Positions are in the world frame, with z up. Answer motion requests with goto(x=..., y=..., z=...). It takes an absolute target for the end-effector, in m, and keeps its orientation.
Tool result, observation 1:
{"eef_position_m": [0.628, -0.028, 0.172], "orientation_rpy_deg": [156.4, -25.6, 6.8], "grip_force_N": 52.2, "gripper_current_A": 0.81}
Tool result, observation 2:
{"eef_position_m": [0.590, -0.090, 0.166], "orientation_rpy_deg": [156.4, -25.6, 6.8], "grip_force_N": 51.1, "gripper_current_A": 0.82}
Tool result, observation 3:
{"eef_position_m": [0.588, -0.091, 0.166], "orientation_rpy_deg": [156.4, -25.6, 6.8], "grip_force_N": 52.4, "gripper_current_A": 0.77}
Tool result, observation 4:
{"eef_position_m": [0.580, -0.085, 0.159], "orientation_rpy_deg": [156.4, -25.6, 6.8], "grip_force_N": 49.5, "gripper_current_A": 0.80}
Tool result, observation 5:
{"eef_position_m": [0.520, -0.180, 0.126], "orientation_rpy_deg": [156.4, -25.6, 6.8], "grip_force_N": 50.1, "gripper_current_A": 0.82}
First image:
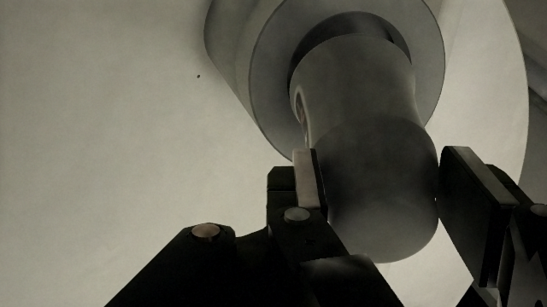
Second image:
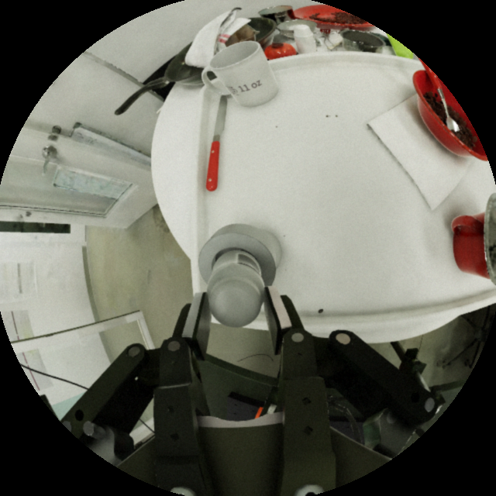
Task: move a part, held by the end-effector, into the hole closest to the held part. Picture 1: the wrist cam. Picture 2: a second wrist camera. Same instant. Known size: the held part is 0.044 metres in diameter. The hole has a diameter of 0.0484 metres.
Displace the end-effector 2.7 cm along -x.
goto(x=0.493, y=-0.180, z=0.126)
